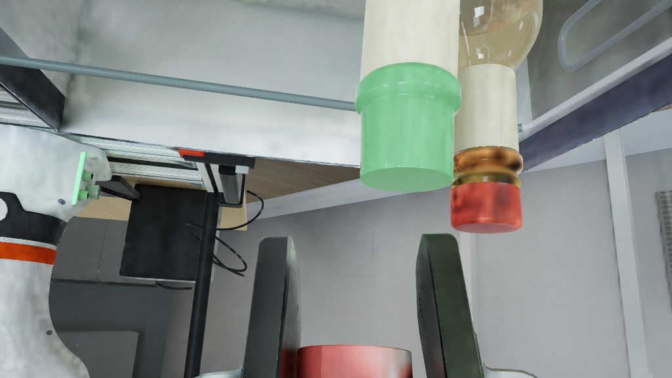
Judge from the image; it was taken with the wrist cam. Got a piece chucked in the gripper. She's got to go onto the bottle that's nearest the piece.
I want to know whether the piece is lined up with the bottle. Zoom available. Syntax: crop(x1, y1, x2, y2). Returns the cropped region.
crop(200, 28, 550, 378)
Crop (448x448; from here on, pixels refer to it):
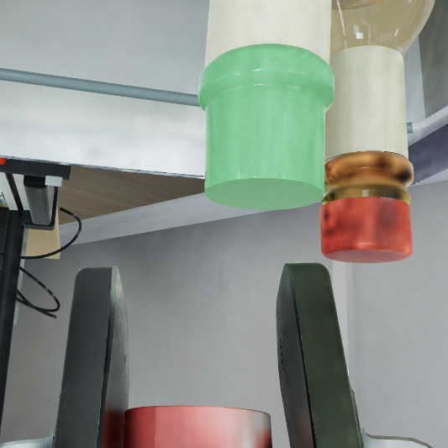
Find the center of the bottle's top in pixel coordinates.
(263, 196)
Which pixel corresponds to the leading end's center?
(197, 413)
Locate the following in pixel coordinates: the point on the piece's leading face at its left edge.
(125, 412)
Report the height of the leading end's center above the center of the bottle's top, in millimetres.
38 mm
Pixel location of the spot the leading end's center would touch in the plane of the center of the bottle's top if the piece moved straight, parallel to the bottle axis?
(204, 197)
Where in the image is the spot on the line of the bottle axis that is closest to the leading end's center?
(261, 418)
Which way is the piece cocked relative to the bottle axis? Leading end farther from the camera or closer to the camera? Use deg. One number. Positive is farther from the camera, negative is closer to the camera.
+11
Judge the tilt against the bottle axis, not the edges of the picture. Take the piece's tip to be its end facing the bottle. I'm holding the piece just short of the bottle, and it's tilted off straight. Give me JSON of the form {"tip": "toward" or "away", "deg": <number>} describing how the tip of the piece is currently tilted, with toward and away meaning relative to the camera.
{"tip": "away", "deg": 11}
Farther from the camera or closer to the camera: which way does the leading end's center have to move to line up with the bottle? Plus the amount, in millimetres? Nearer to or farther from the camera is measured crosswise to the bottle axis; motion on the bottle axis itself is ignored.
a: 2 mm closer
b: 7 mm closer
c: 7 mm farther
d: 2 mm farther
a
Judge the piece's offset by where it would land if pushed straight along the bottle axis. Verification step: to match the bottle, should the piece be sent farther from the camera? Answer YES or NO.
NO
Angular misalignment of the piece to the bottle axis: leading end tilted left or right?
Left
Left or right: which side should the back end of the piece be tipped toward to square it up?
Left
